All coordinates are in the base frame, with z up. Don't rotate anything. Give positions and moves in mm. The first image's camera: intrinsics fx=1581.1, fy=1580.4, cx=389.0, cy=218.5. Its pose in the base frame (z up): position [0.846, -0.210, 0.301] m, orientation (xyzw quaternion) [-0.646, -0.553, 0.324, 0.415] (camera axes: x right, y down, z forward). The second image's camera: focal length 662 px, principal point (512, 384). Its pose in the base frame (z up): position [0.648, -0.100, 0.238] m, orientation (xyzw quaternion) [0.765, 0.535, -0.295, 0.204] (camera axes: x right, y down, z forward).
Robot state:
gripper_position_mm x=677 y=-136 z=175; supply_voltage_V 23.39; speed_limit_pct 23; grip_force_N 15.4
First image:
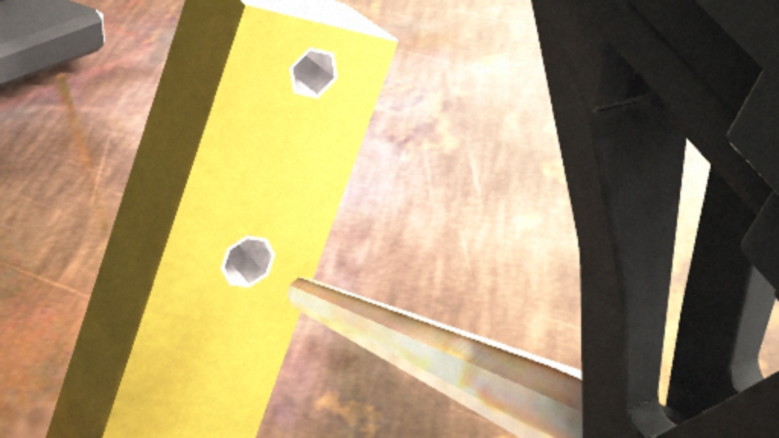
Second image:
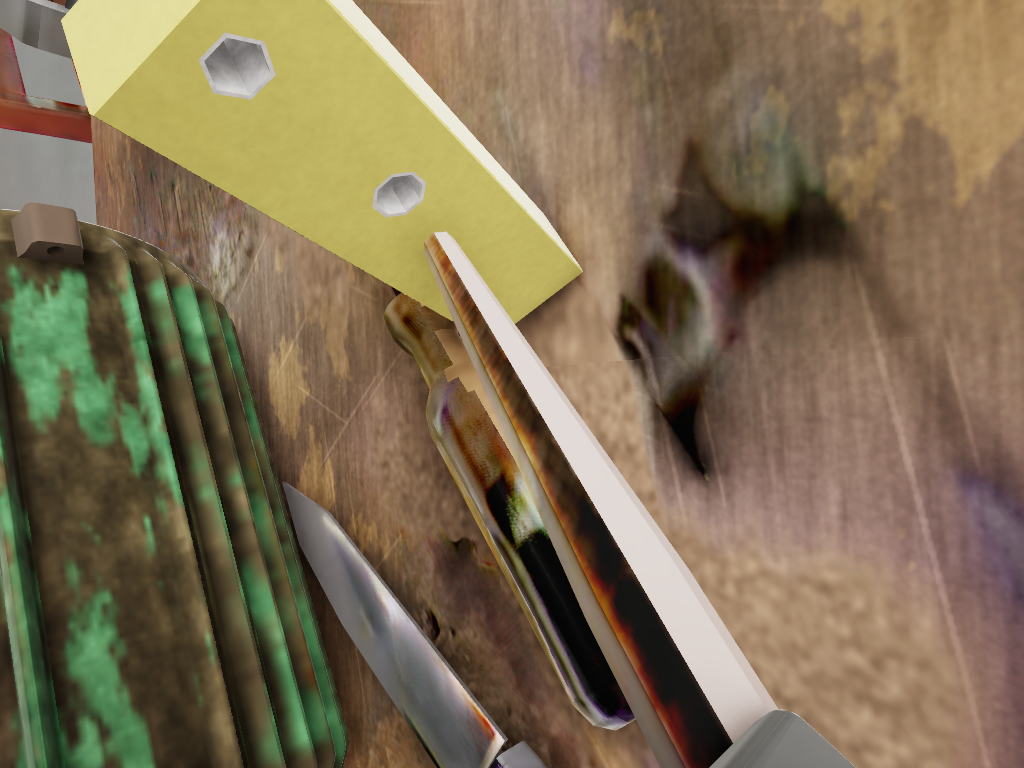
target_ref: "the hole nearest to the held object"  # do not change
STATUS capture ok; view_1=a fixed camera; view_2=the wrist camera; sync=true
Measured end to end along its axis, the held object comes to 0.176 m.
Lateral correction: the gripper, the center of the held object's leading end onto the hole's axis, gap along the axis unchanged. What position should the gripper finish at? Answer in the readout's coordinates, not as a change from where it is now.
x=678 y=-139 z=174
